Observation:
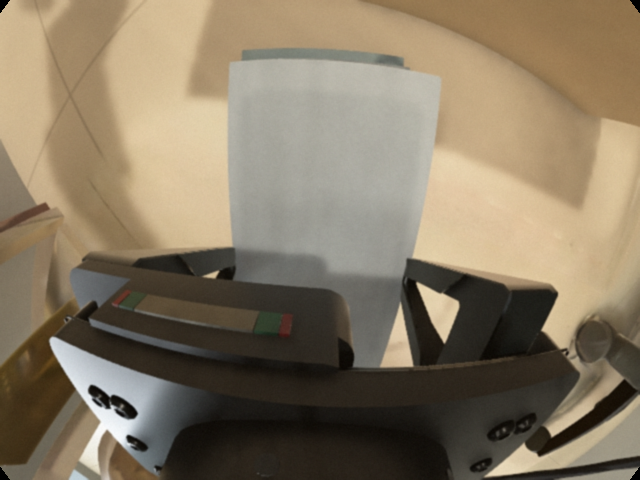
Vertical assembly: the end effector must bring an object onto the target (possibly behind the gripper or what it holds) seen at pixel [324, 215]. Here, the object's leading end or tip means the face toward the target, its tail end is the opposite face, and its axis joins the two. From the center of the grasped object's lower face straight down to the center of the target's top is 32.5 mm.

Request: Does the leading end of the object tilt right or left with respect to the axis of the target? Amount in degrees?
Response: Right, 1°
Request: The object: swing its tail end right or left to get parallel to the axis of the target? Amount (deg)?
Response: Right, 1°
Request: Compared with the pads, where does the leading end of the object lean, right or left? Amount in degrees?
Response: Hard to tell from this view: probably between 39° left and 12° right. I'd look again from closer, or from another side.
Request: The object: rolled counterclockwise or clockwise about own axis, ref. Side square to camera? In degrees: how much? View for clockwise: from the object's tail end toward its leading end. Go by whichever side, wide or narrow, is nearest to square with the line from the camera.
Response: Counterclockwise, 1°
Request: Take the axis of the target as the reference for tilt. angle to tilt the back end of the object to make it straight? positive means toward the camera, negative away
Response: +4°
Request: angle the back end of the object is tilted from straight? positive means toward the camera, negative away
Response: -4°
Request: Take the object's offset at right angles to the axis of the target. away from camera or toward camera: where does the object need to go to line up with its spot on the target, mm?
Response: toward camera, 14.2 mm
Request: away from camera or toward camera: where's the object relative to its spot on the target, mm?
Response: away from camera, 14.2 mm
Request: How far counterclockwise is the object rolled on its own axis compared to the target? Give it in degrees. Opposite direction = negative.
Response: -1
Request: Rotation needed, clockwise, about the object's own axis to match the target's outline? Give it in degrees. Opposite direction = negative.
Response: -1
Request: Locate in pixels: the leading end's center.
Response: [320, 265]
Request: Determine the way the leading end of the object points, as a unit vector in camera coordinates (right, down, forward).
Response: [0.05, -0.43, 0.90]
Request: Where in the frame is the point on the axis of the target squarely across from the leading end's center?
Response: [323, 236]
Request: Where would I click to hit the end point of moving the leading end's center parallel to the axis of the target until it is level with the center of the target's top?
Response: [322, 239]
